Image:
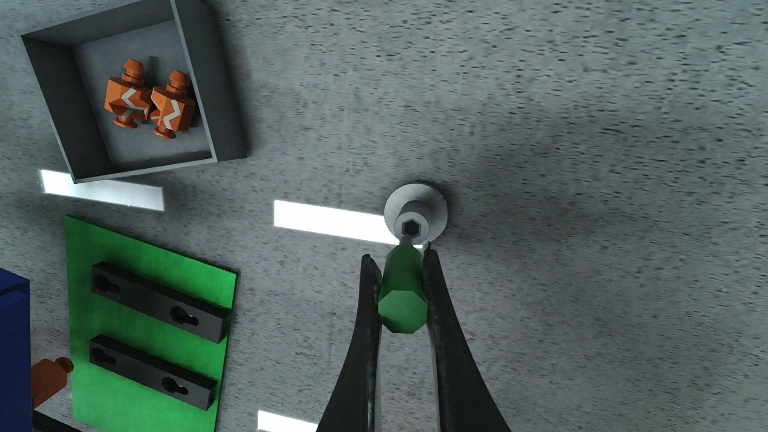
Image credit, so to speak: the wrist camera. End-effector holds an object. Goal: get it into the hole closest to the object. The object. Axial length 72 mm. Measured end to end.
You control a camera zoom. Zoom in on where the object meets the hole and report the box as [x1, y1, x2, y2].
[370, 190, 470, 290]
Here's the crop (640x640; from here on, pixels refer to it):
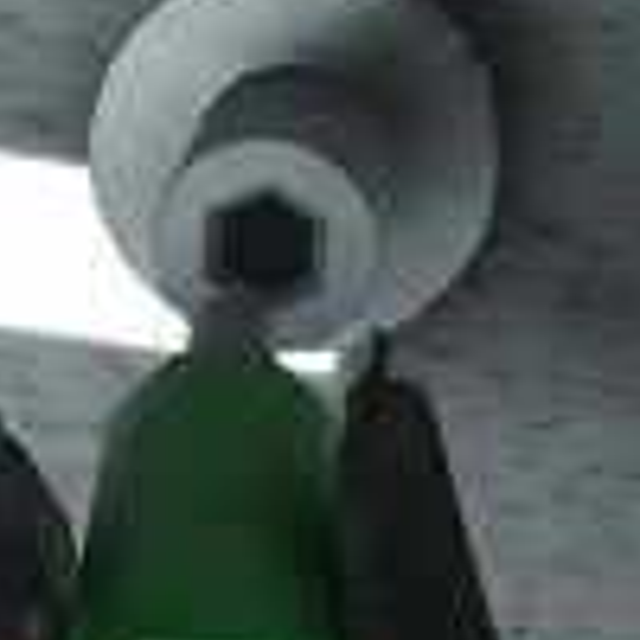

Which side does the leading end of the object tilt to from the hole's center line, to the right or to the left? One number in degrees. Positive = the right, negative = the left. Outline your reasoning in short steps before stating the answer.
Leading end at (230, 306)
50 mm back along its center line: (218, 580)
If it were straight, that would be at (148, 568)
The difference has a component of 70.7 px to the right
At about 16.51 px/mm, that's 70.7 / 16.51 = 4.3 mm
Its tail end leans asin(4.3 / 50) = 5° that way, so its leading end points to the left
So: -5

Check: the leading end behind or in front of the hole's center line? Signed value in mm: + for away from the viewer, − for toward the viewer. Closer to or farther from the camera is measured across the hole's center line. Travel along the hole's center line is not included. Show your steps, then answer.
Leading end at (230, 306), hole at (265, 249)
Gap along the axis ≈ 22.5 mm
Pushed straight in, it lands at (254, 230)
Its miss has a component of 14.5 px toward the viewer
Scale that way ≈ 9.96 px/mm
Offset = 14.5 / 9.96 = 1.5 mm
So: -1.5

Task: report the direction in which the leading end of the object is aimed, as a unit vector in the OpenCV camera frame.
[0.08, -0.27, 0.96]

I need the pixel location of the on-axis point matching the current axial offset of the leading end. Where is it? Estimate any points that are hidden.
(242, 326)
